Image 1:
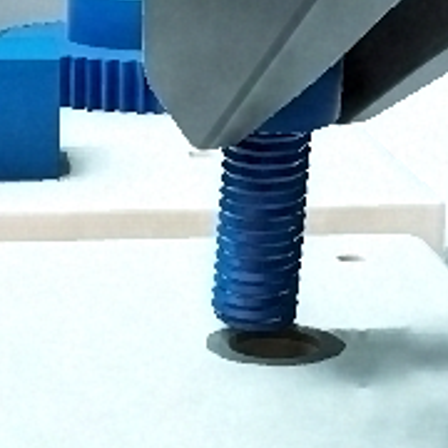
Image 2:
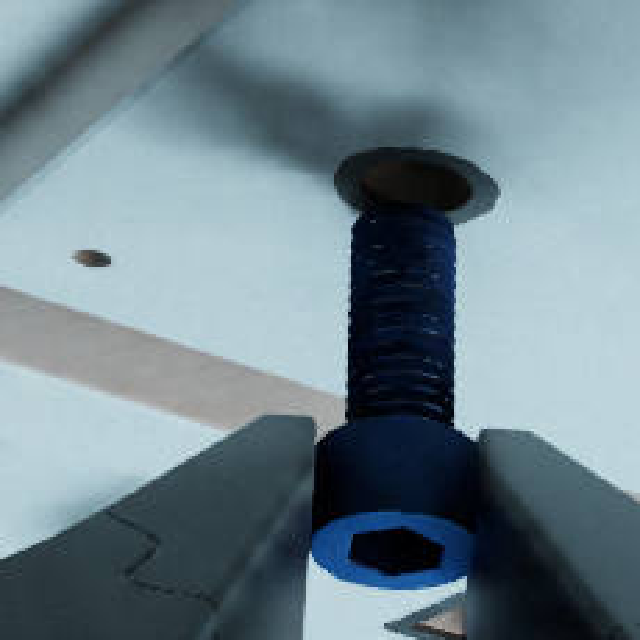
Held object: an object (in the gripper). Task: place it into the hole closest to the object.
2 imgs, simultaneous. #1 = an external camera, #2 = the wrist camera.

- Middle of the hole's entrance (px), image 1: (274, 343)
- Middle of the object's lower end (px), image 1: (253, 313)
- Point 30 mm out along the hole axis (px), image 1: (283, 26)
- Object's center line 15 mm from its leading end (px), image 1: (263, 165)
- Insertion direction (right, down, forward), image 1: [-0.03, 0.99, 0.15]
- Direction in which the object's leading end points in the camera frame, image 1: [-0.07, 0.96, 0.27]
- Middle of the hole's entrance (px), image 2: (415, 188)
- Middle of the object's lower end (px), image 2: (404, 231)
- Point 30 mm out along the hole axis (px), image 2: (382, 554)
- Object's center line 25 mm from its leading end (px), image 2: (395, 516)
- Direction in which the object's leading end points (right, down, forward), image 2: [0.06, -0.84, 0.53]
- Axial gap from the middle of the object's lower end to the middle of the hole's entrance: 1.8 mm
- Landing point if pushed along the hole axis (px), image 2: (406, 210)
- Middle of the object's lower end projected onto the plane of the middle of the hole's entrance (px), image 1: (253, 332)
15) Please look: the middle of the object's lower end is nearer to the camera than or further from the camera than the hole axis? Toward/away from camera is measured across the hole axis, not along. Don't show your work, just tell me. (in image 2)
Further
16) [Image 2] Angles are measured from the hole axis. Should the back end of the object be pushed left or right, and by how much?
Left, 3°
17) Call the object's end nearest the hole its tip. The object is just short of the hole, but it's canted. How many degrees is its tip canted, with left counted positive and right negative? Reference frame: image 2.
+3°
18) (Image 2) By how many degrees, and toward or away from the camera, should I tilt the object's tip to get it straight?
7 degrees, toward the camera.
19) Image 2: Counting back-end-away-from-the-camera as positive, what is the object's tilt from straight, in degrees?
-7 degrees
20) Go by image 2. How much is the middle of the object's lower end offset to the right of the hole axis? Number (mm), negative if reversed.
-0.6
